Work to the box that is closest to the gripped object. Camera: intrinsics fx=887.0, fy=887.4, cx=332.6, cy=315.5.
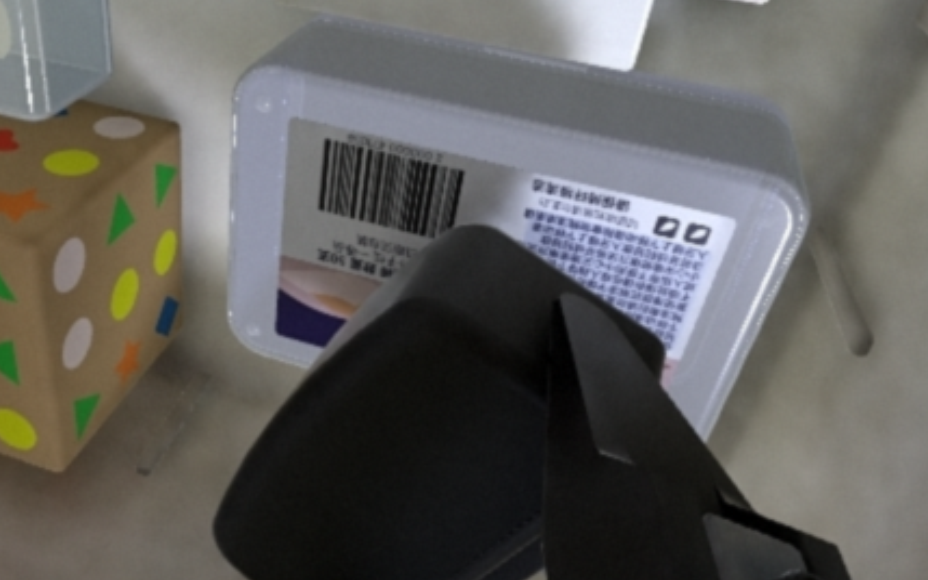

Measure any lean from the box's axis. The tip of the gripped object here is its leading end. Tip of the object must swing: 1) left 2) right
1
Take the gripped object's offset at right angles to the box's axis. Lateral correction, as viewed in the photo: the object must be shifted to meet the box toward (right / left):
Left
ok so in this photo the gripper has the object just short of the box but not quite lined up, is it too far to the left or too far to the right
too far to the right
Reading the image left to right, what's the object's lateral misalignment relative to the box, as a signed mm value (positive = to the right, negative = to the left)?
+0.6 mm
